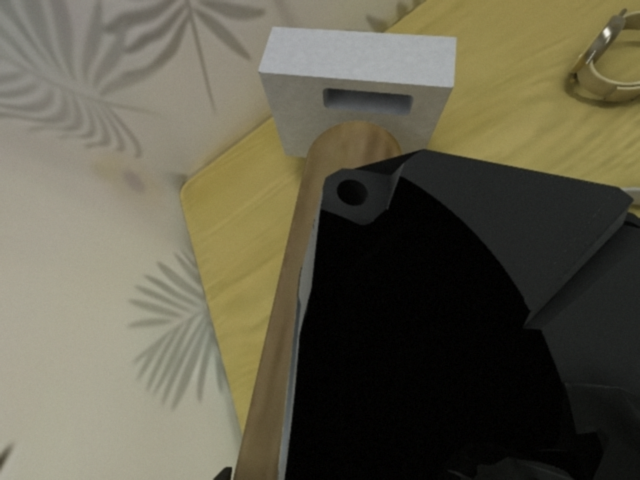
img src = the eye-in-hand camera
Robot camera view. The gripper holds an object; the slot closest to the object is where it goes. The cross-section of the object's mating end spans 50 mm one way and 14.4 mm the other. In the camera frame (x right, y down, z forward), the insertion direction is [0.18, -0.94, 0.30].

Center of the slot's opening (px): (366, 102)
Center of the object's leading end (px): (360, 127)
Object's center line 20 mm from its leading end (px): (355, 158)
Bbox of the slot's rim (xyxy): [322, 87, 414, 116]
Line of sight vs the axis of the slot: 46°
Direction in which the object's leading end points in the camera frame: [0.18, -0.94, 0.30]
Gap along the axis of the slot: 18.7 mm
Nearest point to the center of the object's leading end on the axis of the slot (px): (362, 128)
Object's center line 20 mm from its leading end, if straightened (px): (354, 158)
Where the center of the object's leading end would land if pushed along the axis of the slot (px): (364, 100)
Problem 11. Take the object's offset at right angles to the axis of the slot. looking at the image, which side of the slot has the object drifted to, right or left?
left
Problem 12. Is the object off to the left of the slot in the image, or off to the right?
It's off to the left.
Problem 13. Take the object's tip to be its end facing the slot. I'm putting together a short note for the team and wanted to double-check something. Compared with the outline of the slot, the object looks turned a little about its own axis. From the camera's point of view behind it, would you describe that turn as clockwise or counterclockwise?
Counterclockwise
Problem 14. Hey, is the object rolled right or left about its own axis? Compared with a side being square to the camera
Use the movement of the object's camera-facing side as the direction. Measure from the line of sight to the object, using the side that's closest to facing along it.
Left
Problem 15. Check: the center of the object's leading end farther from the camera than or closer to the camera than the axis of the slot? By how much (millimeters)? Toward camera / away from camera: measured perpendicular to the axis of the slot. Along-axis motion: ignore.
Closer, 0.7 mm
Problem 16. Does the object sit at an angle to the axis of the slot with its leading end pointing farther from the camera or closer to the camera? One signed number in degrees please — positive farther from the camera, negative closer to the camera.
0
